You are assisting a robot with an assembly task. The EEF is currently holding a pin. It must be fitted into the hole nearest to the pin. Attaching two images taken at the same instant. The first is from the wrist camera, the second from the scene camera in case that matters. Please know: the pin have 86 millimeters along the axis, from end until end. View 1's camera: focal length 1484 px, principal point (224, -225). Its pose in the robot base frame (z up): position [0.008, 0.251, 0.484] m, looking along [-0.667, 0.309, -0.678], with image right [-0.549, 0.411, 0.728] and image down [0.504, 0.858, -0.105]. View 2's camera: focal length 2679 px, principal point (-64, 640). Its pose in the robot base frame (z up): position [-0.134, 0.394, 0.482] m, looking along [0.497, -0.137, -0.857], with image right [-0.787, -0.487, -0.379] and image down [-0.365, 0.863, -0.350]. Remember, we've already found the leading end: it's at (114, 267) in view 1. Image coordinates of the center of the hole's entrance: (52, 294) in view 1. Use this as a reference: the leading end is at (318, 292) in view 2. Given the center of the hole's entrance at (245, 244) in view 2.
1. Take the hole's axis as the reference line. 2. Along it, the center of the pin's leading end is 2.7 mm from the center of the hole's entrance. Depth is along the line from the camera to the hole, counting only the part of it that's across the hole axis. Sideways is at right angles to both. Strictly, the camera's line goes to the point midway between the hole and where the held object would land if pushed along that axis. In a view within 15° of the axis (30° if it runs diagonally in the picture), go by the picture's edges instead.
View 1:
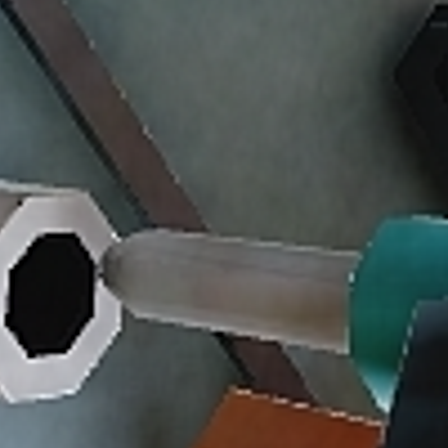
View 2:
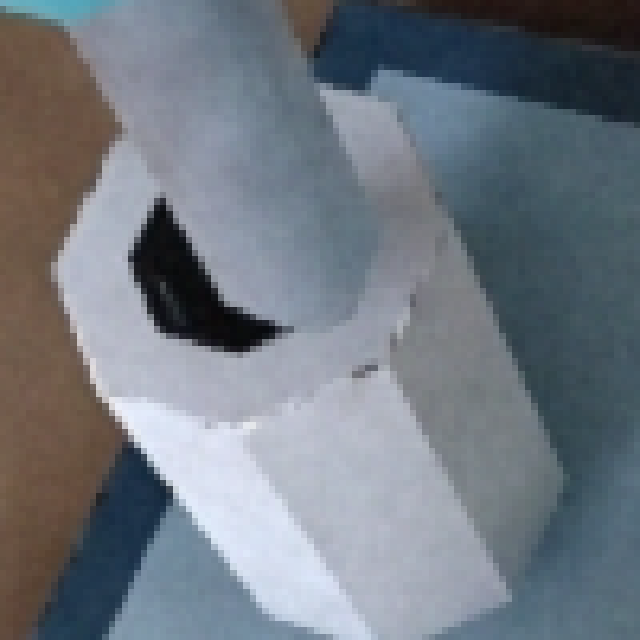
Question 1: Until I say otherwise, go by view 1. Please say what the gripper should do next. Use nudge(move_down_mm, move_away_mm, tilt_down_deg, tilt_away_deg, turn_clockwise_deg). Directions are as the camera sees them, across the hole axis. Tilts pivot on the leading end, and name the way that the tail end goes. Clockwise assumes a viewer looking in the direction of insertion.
nudge(4.0, -6.1, 1, 0, 0)
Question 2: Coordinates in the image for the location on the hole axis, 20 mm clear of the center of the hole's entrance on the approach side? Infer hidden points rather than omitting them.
(178, 319)
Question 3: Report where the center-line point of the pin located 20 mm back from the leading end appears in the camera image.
(243, 286)
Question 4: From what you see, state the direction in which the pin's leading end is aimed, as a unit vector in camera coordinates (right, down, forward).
[-0.73, 0.12, 0.67]
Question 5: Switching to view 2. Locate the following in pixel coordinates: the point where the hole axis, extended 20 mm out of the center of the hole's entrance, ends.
(135, 57)
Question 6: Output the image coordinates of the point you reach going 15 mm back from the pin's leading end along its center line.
(247, 153)
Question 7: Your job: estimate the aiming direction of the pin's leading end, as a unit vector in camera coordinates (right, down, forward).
[0.36, 0.35, 0.86]
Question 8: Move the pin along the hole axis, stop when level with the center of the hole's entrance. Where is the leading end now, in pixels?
(331, 314)
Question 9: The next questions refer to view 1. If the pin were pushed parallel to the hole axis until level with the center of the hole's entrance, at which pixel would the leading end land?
(98, 264)
